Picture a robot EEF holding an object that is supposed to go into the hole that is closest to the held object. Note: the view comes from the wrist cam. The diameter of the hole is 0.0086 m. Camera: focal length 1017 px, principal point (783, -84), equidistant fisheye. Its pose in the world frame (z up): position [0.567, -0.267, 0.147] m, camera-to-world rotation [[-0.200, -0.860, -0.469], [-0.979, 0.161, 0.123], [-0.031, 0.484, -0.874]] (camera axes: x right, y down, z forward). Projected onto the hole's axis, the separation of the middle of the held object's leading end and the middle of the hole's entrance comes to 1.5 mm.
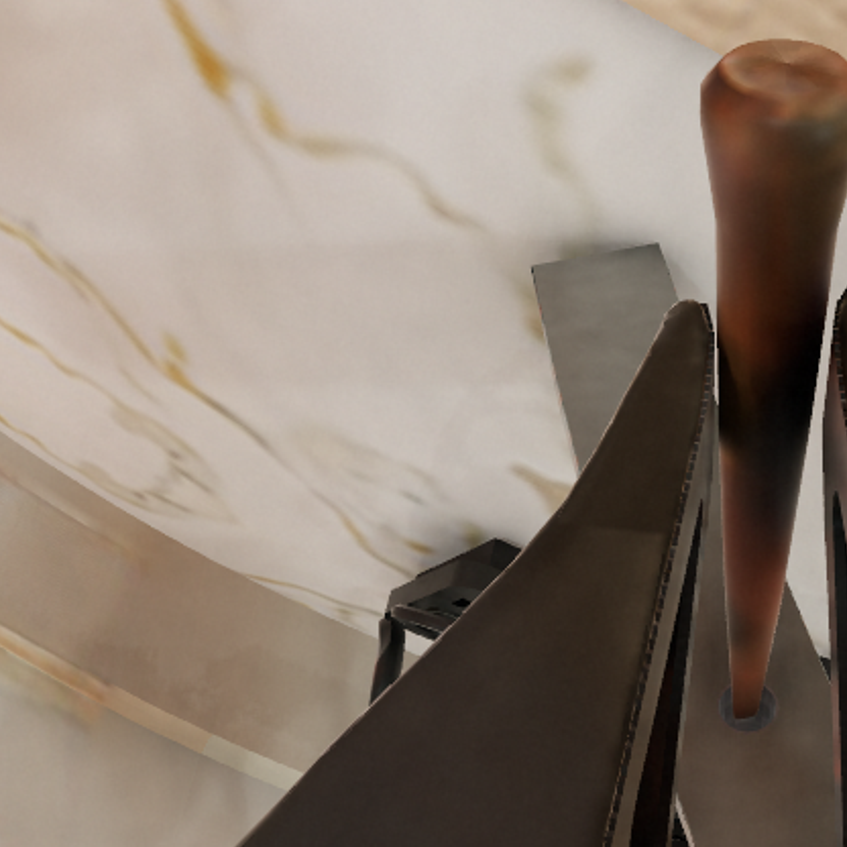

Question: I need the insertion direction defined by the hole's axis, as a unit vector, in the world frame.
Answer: [-0.97, 0.24, 0.00]
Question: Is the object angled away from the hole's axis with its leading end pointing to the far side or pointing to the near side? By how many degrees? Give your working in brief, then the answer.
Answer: If it were straight, the object would be seen about 16° from end-on
It's seen about 27° from end-on
Its back end leans 27 - 16 = 11° to the far side, so its leading end points to the near side
Answer: 11° to the near side
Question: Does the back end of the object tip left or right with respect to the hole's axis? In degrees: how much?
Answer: 0°
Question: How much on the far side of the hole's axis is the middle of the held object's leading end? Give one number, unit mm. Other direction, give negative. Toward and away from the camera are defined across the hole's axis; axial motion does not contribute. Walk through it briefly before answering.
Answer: Leading end at (745, 716), hole at (747, 706)
Gap along the axis ≈ 1.5 mm
Pushed straight in, it lands at (745, 719)
Its miss has a component of 12.6 px to the near side
Scale that way ≈ 5.81 px/mm
Offset = 12.6 / 5.81 = 2.2 mm
Answer: -2.2
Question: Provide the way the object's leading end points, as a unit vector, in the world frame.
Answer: [-0.95, 0.25, 0.20]
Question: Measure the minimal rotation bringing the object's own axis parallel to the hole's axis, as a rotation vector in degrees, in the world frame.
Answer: [-3, -11, 1]
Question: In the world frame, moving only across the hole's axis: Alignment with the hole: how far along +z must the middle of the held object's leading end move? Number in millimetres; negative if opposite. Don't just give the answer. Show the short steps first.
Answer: Move right ≈ 0.2 mm, along [-0.24, -0.97, 0.00]
Move to the far side ≈ 2.2 mm, along [0.00, 0.00, -1.00]
z: 0.2 × 0.0 + 2.2 × -1.0 = -2.2 mm
Answer: -2.2
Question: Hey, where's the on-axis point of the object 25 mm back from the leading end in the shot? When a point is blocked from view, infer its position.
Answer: (751, 636)
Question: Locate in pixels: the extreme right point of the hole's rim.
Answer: (776, 708)
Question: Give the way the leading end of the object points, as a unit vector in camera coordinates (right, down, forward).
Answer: [-0.06, 0.95, 0.30]
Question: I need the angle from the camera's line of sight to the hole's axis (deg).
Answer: 16
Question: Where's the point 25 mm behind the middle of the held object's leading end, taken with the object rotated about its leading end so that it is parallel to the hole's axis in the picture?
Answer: (748, 668)
